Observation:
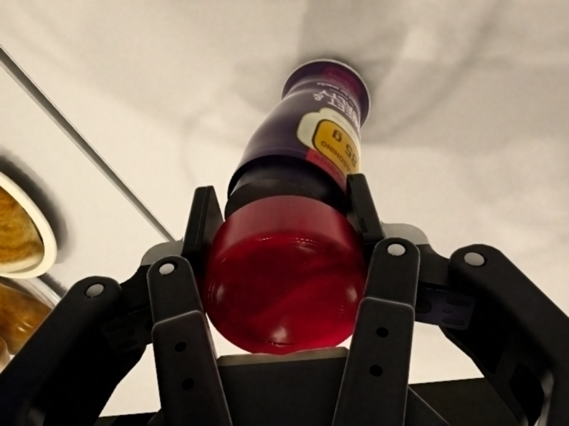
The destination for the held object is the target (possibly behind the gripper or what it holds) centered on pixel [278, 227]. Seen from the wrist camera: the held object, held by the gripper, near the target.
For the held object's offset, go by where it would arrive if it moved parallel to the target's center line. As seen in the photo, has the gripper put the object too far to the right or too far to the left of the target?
It has put it too far to the right.
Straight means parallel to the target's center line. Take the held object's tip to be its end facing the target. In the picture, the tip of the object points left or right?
left
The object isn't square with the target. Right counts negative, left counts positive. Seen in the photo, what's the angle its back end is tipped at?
-11.1°
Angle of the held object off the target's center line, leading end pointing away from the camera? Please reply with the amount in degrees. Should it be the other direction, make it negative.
12.6
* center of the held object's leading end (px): (286, 261)
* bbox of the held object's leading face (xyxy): [211, 194, 361, 316]
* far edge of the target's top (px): (267, 263)
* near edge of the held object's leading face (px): (305, 196)
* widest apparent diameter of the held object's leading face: 151 px
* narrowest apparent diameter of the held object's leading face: 121 px
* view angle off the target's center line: 43.5°
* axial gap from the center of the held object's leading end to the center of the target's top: 1.56 cm
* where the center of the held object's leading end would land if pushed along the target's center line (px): (296, 230)
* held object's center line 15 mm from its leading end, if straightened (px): (275, 295)
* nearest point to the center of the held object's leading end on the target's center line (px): (267, 256)
